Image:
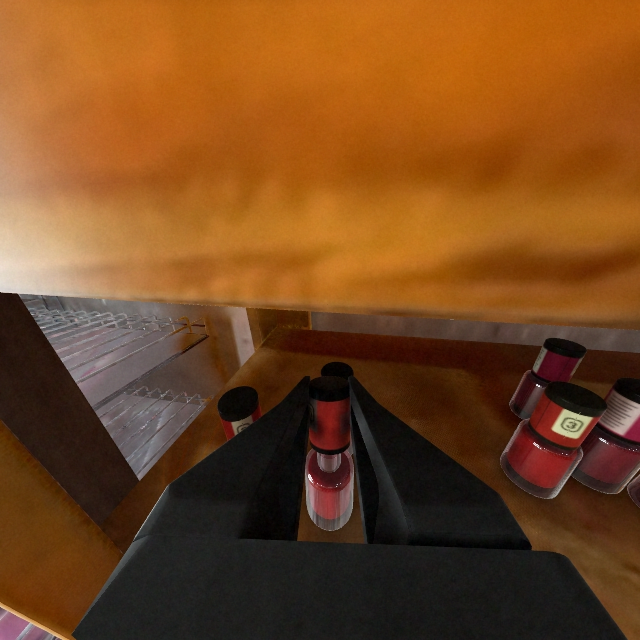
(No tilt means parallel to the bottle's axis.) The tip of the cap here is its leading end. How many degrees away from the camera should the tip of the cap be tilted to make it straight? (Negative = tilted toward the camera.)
21°
